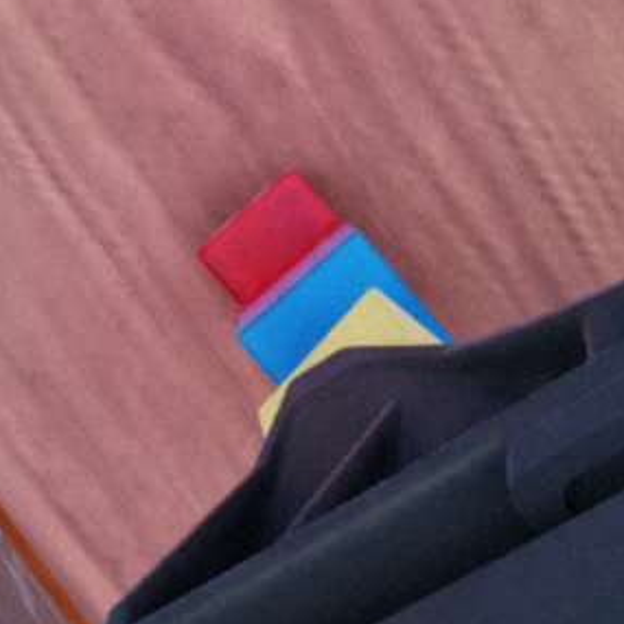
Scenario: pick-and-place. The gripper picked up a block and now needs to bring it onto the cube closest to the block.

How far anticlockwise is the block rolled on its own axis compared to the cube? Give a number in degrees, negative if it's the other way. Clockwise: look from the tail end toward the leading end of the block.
9
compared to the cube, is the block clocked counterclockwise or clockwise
counterclockwise
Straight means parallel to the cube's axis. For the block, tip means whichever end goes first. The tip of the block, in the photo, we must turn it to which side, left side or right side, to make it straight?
right
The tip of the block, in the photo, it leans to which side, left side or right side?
left
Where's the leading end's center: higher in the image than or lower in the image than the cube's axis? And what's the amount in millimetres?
7.8 mm lower
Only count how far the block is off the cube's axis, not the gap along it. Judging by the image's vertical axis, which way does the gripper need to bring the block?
Up
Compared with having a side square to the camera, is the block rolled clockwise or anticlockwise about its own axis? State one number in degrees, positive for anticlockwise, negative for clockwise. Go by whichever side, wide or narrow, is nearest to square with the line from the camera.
22
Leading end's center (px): [379, 399]
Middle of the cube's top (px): [350, 345]
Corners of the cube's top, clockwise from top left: [232, 336], [358, 227], [466, 353], [342, 460]
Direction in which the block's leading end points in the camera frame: [-0.27, -0.38, 0.89]
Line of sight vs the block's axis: 28°
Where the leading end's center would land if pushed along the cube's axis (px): [373, 388]
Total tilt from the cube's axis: 16°
